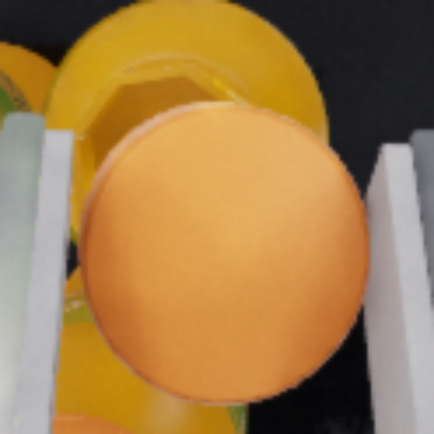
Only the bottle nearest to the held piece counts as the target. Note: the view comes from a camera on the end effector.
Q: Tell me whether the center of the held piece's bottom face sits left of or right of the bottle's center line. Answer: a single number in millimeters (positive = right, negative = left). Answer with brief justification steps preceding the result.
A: Leading end at (213, 236), bottle at (163, 161)
Gap along the axis ≈ 19.3 mm
Pushed straight on, it lands at (219, 216)
Its miss has a component of 56.1 px right
Scale that way ≈ 7.35 px/mm
Offset = 56.1 / 7.35 = 7.6 mm
Final answer: +7.6

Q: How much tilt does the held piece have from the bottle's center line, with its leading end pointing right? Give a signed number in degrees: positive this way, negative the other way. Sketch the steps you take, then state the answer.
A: Leading end at (213, 236)
10 mm back along its center line: (221, 245)
If it were straight, that would be at (209, 249)
The difference has a component of 12.4 px right
At about 8.76 px/mm, that's 12.4 / 8.76 = 1.4 mm
Its rear end leans asin(1.4 / 10) = 8° that way, so its leading end points left
Final answer: -8

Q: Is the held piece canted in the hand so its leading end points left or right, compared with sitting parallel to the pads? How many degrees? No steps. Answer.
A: left, 1°

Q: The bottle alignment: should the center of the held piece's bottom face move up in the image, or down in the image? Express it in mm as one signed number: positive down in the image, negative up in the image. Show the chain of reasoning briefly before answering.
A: Leading end at (213, 236), bottle at (163, 161)
Gap along the axis ≈ 19.3 mm
Pushed straight on, it lands at (219, 216)
Its miss has a component of 55.0 px down in the image
Scale that way ≈ 7.49 px/mm
Offset = 55.0 / 7.49 = 7.3 mm
Final answer: -7.3

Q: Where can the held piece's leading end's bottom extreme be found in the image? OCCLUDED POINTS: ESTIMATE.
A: (212, 376)

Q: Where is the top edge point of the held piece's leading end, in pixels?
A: (213, 101)

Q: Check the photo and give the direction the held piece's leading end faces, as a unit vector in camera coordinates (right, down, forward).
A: [-0.14, 0.15, 0.98]

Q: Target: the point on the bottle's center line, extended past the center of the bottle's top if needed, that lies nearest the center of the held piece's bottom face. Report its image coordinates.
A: (150, 175)

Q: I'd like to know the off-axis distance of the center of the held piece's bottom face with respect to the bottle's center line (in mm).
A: 10.6 mm
